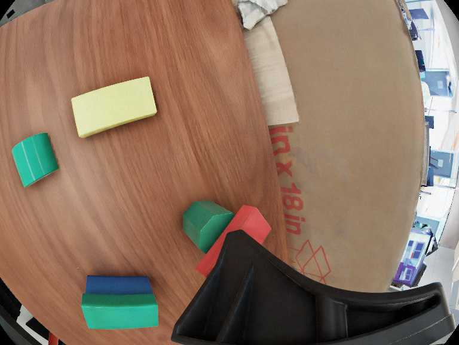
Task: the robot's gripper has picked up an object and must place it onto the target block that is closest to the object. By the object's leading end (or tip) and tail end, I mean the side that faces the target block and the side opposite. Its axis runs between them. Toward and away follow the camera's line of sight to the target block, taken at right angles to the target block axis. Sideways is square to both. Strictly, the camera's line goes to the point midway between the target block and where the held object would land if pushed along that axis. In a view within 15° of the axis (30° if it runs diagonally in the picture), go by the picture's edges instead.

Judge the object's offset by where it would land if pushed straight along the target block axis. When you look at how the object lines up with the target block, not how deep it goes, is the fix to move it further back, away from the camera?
No
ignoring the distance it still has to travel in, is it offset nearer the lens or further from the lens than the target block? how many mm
further from the lens, 6.0 mm
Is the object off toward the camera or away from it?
away
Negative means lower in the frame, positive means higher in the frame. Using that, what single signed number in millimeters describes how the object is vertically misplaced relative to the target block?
-1.6 mm
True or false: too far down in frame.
True
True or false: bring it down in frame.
False
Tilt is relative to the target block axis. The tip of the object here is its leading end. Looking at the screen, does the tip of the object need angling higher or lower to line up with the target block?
Higher
